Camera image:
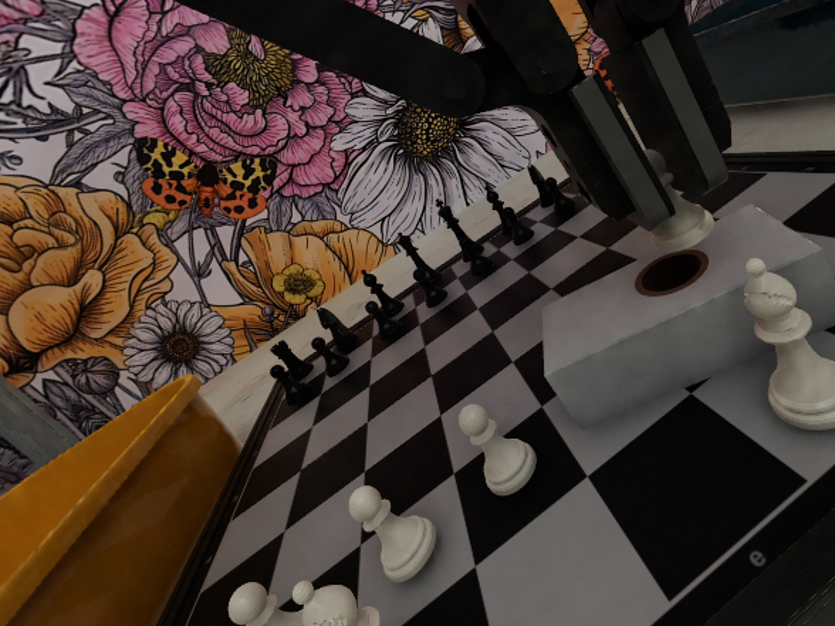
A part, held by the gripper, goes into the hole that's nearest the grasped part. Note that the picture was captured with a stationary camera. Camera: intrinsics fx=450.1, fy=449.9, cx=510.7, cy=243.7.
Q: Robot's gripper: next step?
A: Shift the part 7.8 mm left and 9.3 mm to the far side. Then slide it straight in.

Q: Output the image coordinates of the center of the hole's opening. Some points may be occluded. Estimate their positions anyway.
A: [670, 272]

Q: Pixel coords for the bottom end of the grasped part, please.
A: [684, 235]

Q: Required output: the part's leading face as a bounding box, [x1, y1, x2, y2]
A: [655, 217, 715, 254]

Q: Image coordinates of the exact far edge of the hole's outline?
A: [664, 258]

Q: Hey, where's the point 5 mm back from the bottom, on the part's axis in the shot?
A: [676, 220]

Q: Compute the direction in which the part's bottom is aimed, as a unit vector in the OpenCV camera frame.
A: [0.53, 0.79, 0.30]

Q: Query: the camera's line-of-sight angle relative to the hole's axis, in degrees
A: 60

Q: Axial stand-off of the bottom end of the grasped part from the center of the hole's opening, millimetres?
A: 13.6 mm

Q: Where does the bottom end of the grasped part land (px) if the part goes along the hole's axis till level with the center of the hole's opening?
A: [704, 275]

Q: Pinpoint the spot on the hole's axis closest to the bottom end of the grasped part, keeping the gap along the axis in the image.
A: [650, 234]
